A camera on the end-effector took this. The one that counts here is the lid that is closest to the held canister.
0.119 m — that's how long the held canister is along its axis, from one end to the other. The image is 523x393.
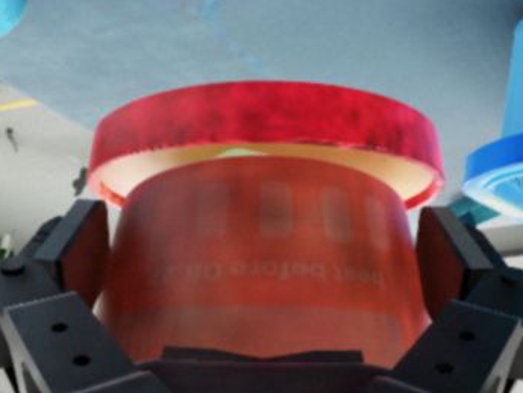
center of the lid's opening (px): [265, 199]
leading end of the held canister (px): [263, 221]
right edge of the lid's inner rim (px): [431, 197]
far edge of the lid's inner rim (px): [265, 230]
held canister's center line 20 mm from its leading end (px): [262, 285]
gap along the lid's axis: 10.6 mm
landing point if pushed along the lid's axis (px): [263, 186]
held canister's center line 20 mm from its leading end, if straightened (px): [262, 288]
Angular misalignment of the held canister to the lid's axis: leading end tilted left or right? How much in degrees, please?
0 deg
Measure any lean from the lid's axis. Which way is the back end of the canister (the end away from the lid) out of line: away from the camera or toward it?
Toward it
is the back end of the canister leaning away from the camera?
no
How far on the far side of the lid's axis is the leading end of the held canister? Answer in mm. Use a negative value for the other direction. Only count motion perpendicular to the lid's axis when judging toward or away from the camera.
-15.6
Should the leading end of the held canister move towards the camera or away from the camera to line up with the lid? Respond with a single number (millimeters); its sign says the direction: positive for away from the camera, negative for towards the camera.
15.6
